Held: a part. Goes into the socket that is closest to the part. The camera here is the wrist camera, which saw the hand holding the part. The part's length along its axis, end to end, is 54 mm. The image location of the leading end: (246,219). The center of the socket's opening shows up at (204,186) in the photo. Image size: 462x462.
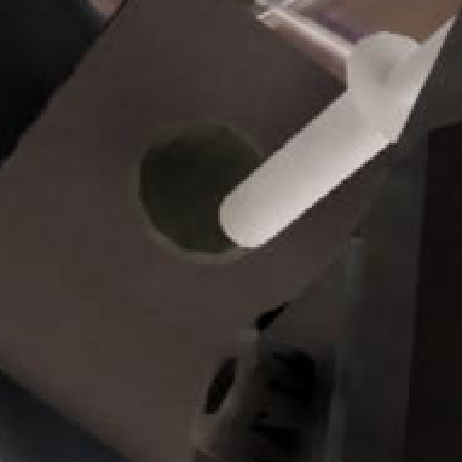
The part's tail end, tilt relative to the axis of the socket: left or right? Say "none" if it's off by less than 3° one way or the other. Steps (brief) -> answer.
Leading end at (246,219)
20 mm back along its center line: (371,113)
If it were straight, that would be at (344,137)
The difference has a component of 28.4 px right
At about 13.0 px/mm, that's 28.4 / 13.0 = 2.2 mm
Its tail end leans asin(2.2 / 20) = 6° that way, so its leading end points left
Final answer: Right
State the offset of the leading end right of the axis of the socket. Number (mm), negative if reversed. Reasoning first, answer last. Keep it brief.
Leading end at (246,219), socket at (204,186)
Gap along the axis ≈ 0.9 mm
Pushed straight in, it lands at (242,222)
Its miss has a component of 39.1 px right
Scale that way ≈ 11.84 px/mm
Offset = 39.1 / 11.84 = 3.3 mm
Final answer: 3.3
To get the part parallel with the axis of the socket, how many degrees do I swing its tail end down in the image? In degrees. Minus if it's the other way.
7
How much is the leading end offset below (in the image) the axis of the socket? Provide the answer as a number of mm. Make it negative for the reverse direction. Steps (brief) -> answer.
Leading end at (246,219), socket at (204,186)
Gap along the axis ≈ 0.9 mm
Pushed straight in, it lands at (242,222)
Its miss has a component of 30.2 px down in the image
Scale that way ≈ 11.85 px/mm
Offset = 30.2 / 11.85 = 2.5 mm
Final answer: 2.5
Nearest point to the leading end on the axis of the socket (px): (208,183)
